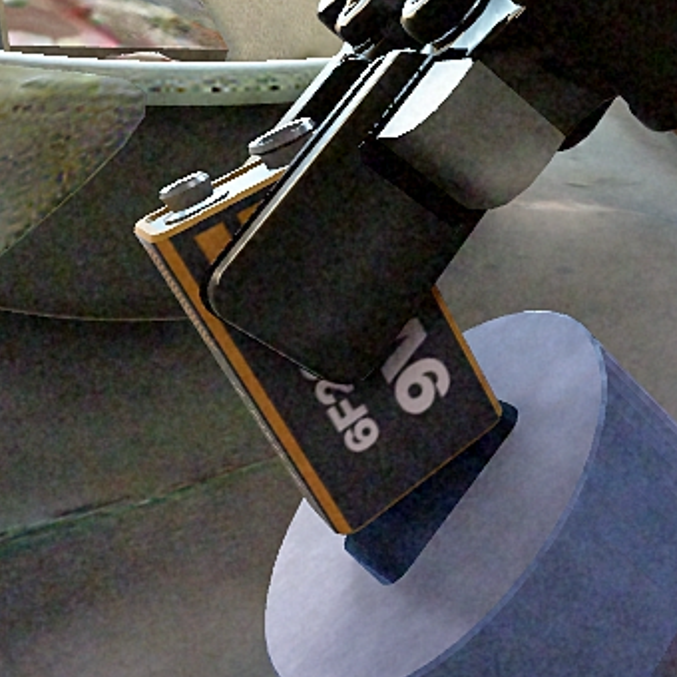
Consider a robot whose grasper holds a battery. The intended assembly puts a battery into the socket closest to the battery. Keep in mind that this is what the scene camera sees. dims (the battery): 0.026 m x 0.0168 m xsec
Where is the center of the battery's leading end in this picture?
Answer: (408, 458)

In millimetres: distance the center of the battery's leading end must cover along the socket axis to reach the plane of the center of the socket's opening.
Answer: 5.2 mm

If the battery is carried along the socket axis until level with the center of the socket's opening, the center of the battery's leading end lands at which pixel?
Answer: (433, 478)

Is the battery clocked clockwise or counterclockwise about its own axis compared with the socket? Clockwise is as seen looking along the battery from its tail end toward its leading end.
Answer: clockwise

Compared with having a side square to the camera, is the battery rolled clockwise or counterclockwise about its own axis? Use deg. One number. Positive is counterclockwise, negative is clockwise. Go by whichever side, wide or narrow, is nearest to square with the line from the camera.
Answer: 10

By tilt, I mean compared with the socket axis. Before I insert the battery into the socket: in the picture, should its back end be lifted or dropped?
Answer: Dropped

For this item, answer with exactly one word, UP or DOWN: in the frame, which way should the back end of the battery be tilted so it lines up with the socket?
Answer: DOWN

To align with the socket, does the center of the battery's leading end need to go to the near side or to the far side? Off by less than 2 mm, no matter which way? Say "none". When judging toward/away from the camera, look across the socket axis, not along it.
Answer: none

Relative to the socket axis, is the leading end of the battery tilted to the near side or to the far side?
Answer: near side

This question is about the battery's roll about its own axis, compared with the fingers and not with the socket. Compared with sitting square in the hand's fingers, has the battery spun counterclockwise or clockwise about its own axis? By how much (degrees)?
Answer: 2° counterclockwise
